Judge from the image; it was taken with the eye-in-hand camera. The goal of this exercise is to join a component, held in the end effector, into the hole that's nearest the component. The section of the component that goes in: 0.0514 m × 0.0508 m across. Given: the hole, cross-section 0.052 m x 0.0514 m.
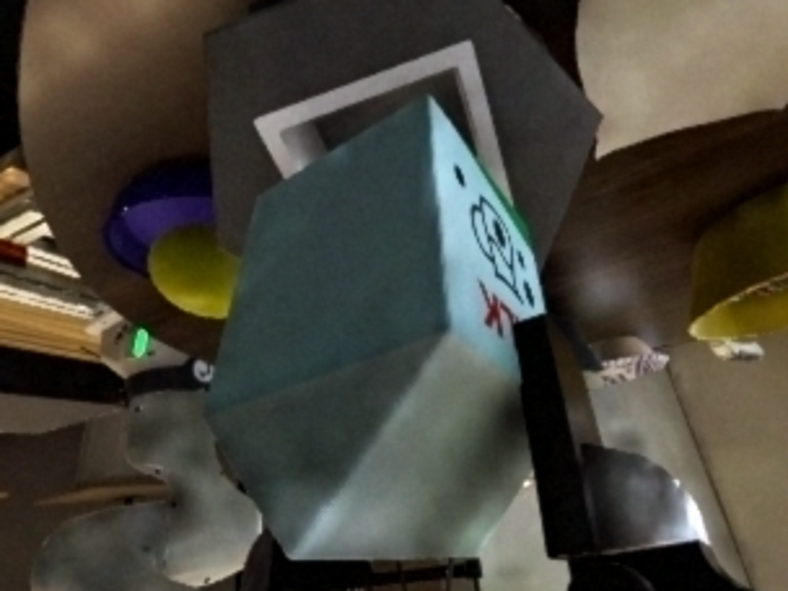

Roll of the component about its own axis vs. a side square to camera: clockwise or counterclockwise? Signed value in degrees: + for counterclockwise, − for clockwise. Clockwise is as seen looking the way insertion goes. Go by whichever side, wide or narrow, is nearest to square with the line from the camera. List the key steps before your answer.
Across its leading end, its midline runs from [328, 245] to [486, 168]
Square to the camera, that would run from [303, 211] to [495, 209]
So it's rolled about 35° counterclockwise
Answer: 35
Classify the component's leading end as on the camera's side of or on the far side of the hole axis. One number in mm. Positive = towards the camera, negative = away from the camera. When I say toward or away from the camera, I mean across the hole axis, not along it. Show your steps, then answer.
Leading end at [401, 210], hole at [399, 185]
Gap along the axis ≈ 17.4 mm
Pushed straight in, it lands at [400, 182]
Its miss has a component of 2.8 px towards the camera
Scale that way ≈ 3.16 px/mm
Offset = 2.8 / 3.16 = 0.9 mm
Answer: 0.9
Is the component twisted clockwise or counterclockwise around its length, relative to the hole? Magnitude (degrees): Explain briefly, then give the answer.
Across its leading end, its midline runs from [328, 245] to [486, 168]
Matched to the hole, that would run from [314, 232] to [495, 186]
So it's rolled about 15° counterclockwise
Answer: 15° counterclockwise
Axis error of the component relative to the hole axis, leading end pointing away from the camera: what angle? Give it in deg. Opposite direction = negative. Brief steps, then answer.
Leading end at [401, 210]
50 mm back along its center line: [404, 398]
If it were straight, that would be at [403, 346]
The difference has a component of 65.1 px away from the camera
At about 3.79 px/mm, that's 65.1 / 3.79 = 17.2 mm
Its rear end leans asin(17.2 / 50) = 20° that way, so its leading end points towards the camera
Answer: -20
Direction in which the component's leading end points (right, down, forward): [-0.06, -0.81, 0.59]
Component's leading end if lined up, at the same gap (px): [400, 213]
